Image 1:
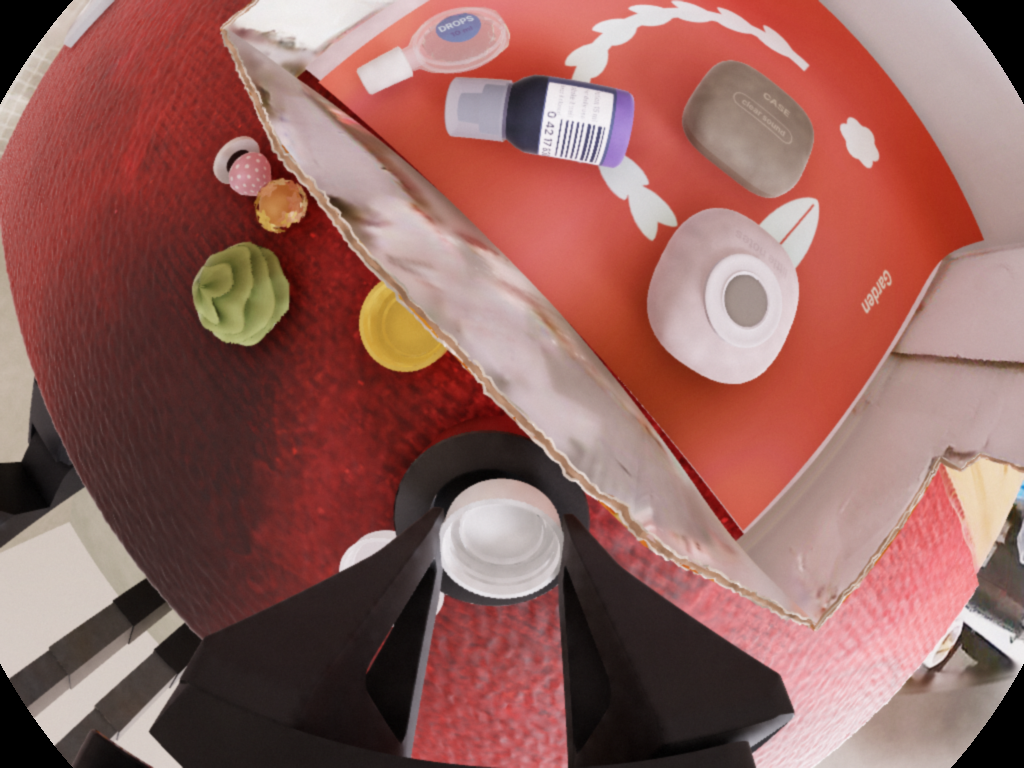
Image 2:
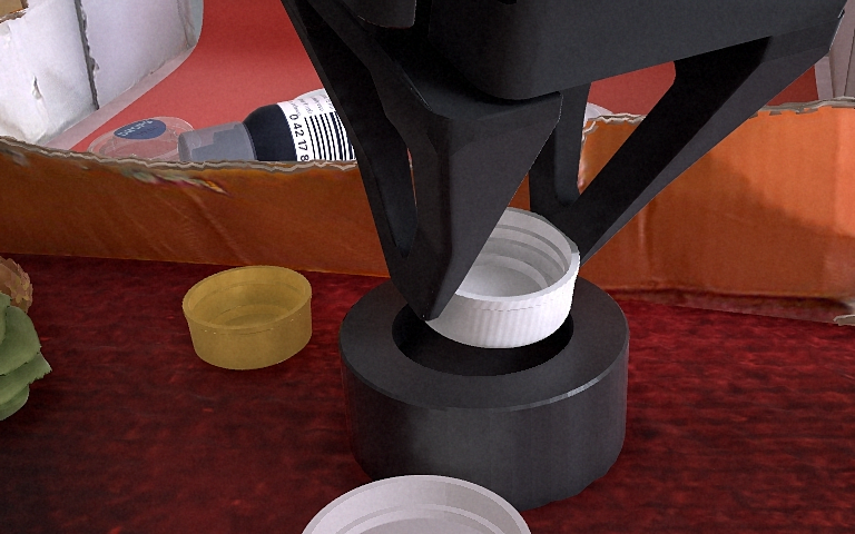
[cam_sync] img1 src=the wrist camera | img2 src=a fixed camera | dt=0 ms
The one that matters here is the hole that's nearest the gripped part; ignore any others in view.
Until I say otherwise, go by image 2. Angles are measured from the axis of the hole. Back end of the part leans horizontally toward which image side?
Right
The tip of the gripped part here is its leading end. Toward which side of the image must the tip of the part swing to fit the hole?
Right
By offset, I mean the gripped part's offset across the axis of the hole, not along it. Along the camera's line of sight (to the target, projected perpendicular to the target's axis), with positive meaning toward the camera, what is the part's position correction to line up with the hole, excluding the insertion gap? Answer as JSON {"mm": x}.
{"mm": 4}
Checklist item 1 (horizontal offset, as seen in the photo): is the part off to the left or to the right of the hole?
Right
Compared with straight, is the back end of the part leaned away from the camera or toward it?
Toward the camera
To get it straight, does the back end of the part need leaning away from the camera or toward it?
Away from the camera
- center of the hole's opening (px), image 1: (489, 528)
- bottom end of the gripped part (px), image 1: (503, 525)
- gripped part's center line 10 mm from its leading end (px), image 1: (501, 545)
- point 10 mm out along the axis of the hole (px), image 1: (487, 542)
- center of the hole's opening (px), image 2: (482, 325)
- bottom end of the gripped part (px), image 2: (491, 302)
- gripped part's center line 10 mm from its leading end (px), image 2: (494, 264)
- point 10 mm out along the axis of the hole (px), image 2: (480, 284)
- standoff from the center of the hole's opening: 3 mm
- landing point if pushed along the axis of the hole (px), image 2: (491, 314)
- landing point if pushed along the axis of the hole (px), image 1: (503, 521)
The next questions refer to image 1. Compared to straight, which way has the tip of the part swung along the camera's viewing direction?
Toward the camera
